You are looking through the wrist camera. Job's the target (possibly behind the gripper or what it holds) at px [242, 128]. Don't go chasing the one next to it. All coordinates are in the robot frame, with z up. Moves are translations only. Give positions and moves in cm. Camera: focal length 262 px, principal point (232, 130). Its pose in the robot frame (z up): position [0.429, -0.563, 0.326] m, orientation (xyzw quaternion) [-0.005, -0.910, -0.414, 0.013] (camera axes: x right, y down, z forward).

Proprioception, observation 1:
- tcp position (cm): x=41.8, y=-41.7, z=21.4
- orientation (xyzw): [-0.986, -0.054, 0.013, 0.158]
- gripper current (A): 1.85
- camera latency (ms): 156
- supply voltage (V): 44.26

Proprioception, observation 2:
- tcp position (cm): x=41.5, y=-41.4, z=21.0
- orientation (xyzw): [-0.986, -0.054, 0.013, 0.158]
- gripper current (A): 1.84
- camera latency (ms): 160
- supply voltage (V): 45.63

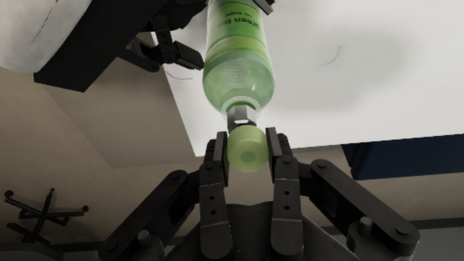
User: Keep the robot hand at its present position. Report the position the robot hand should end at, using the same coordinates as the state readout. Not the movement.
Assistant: x=41.5, y=-41.4, z=21.0

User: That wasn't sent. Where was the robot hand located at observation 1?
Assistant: x=41.8, y=-41.7, z=21.4

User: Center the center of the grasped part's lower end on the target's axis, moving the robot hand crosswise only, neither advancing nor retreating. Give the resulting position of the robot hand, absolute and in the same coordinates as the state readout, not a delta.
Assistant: x=41.8, y=-41.3, z=21.0
